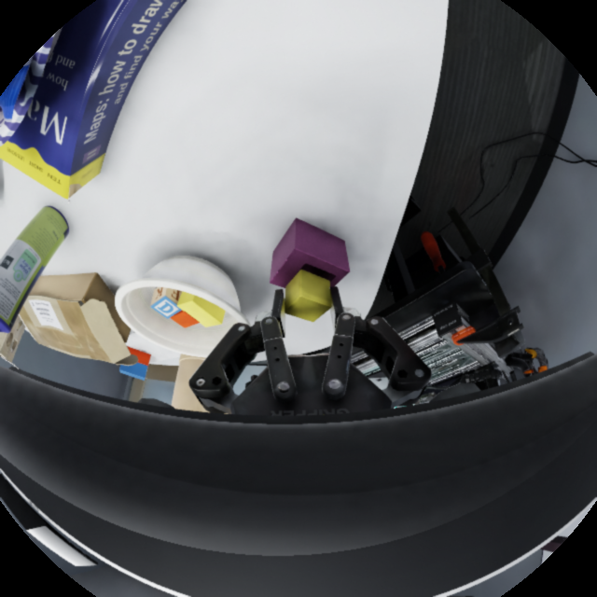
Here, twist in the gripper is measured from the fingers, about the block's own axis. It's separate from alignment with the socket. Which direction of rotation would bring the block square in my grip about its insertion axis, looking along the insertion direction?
Counterclockwise
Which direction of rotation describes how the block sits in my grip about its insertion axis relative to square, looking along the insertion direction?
Clockwise
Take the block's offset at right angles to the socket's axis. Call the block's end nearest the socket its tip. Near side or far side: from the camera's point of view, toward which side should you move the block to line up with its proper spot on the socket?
Near side
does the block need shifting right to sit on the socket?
yes
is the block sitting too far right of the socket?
no
